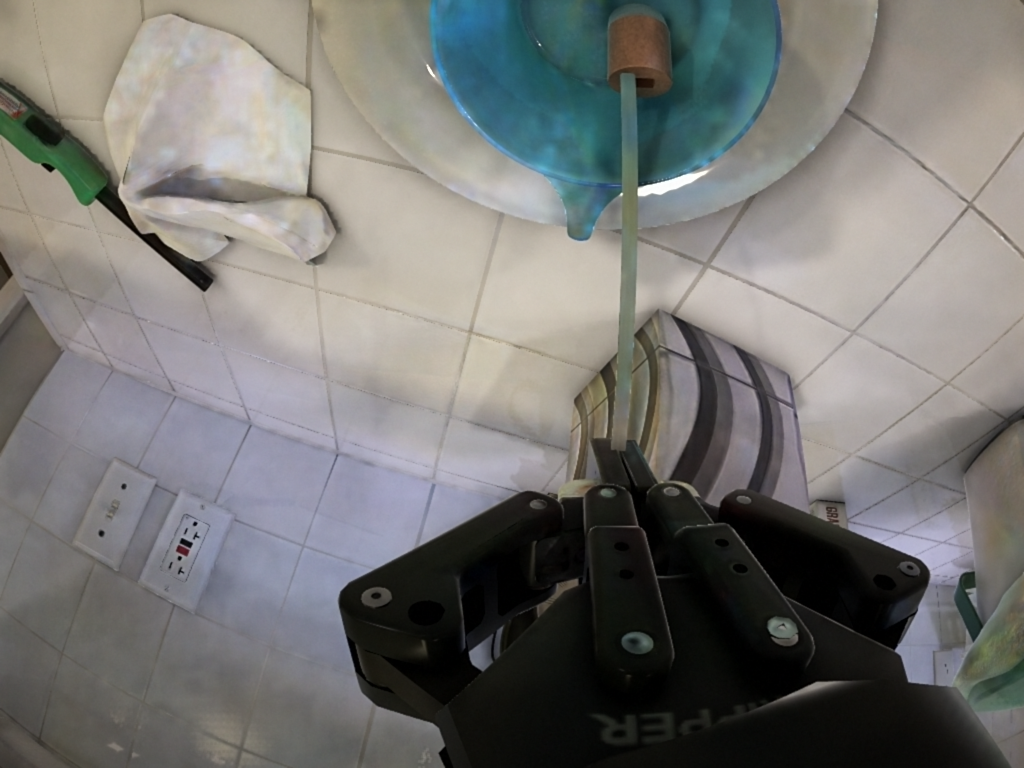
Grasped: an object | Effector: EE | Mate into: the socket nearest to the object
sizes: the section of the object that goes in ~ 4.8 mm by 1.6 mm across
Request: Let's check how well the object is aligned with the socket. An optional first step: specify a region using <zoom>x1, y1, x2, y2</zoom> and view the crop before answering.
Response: <zoom>570, 40, 700, 170</zoom>
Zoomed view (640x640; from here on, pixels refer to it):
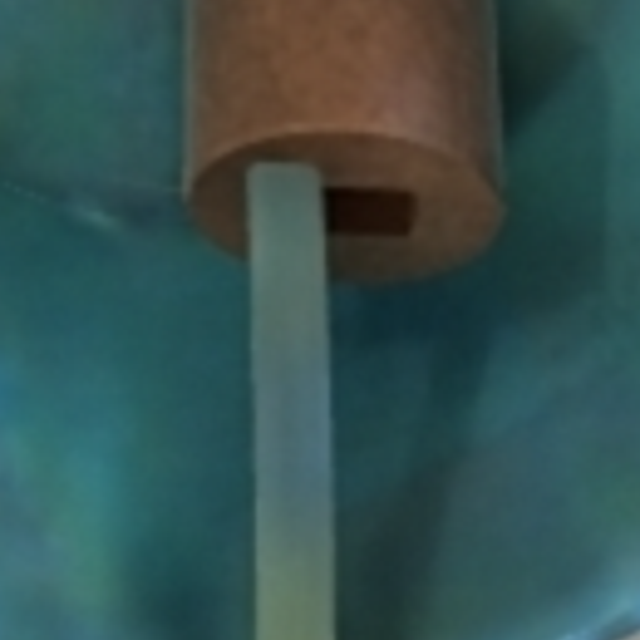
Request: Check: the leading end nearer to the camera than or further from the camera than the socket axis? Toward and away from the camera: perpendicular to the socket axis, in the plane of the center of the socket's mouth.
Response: Nearer
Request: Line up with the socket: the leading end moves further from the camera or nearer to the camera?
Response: Further
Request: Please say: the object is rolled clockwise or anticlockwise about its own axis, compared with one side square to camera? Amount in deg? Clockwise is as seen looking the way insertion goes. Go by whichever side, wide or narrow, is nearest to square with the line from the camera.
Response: Unclear from this view: somewhere between 10 degrees clockwise and 21 degrees anticlockwise. A closer look or another angle would help.
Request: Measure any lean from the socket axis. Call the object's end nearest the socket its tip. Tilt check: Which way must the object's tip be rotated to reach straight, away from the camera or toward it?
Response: The tip must be rotated 7° away from the camera.
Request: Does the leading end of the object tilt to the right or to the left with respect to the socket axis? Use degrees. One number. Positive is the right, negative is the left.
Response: -1
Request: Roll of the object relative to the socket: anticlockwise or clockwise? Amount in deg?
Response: Hard to tell from this view: somewhere between 22 degrees clockwise and 9 degrees anticlockwise. A closer look or another angle would help.
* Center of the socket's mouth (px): (344, 211)
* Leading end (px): (284, 167)
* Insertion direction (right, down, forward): [0.07, -0.99, -0.08]
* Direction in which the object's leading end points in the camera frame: [0.02, -0.98, -0.20]
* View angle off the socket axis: 59 degrees
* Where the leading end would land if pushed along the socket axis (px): (284, 158)
